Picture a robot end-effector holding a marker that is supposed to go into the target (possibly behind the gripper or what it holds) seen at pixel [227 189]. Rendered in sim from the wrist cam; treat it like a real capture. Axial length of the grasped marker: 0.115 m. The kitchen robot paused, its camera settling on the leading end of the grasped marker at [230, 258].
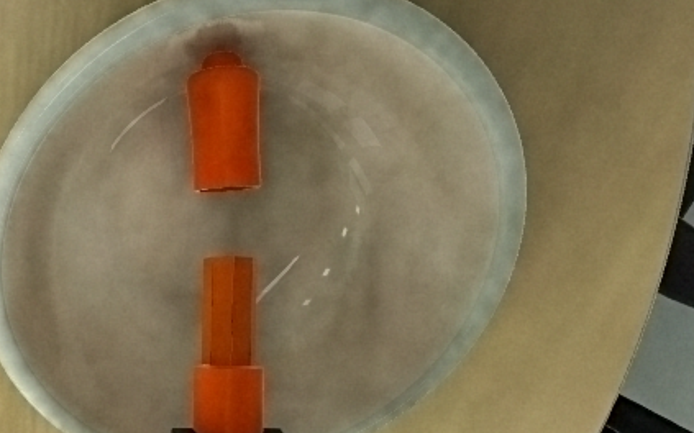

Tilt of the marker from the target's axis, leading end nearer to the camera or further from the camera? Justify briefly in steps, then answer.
Leading end at [230, 258]
30 mm back along its center line: [228, 378]
If it were straight, that would be at [235, 376]
The difference has a component of 3.3 px nearer to the camera
At about 0.83 px/mm, that's 3.3 / 0.83 = 4.0 mm
Its tail end leans asin(4.0 / 30) = 8° that way, so its leading end points further from the camera
=> further
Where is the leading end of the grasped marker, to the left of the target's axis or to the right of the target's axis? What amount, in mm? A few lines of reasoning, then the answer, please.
Leading end at [230, 258], target at [227, 189]
Gap along the axis ≈ 17.7 mm
Pushed straight in, it lands at [227, 186]
Its miss has a component of 0.2 px to the left
Scale that way ≈ 3.98 px/mm
Offset = 0.2 / 3.98 = 0.1 mm
=> left, 0.1 mm
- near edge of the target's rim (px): [227, 187]
